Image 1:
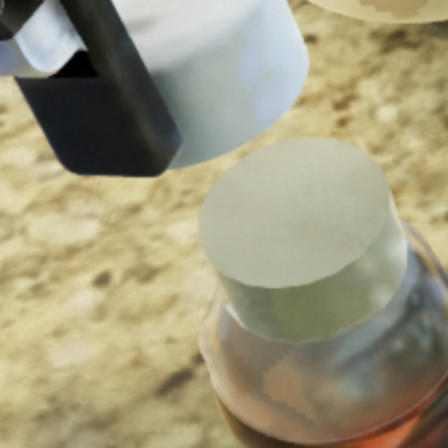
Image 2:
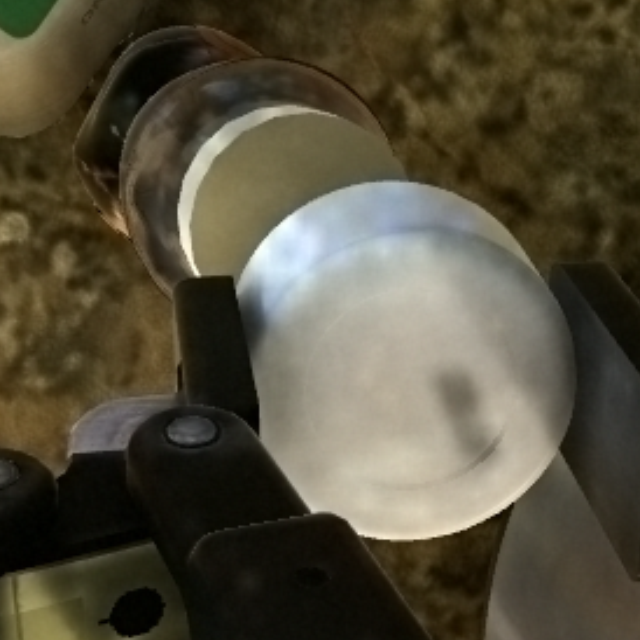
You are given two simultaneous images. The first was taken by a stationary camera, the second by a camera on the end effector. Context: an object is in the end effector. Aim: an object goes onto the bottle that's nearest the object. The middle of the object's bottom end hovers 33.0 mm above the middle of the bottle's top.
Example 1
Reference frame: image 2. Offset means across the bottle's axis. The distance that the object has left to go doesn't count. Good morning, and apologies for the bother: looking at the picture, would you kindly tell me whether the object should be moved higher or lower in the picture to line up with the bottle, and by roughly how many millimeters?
Higher, by 9 mm
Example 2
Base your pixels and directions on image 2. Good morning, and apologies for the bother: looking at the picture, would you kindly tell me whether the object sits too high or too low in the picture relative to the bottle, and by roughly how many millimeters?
Too low, by 9 mm
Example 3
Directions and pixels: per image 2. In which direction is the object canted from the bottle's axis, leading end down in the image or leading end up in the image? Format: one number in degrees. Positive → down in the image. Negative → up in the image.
-6.5
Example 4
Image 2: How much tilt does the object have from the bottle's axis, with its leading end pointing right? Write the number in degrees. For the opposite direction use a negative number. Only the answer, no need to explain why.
+5.8
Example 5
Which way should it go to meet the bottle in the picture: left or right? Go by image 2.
Left
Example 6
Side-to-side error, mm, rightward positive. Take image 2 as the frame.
4 mm
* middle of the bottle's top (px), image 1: (292, 209)
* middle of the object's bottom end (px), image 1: (192, 91)
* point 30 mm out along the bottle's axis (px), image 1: (252, 95)
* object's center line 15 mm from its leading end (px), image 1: (164, 22)
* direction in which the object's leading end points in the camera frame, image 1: [0.32, 0.73, 0.60]
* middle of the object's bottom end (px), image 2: (385, 334)
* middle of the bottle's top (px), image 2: (304, 229)
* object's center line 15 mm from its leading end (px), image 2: (405, 377)
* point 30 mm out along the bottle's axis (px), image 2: (350, 264)
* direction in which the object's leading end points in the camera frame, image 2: [-0.02, -0.24, 0.97]
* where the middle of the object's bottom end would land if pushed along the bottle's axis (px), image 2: (329, 284)
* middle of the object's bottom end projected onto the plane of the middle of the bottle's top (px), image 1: (240, 217)
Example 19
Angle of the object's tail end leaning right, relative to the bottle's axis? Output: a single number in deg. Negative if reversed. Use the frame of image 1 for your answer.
-1.1
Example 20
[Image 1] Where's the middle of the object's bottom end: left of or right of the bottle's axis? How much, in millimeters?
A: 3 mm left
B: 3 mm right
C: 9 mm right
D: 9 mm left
D
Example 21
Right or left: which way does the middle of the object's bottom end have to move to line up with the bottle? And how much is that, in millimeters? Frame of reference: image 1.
right, 9 mm
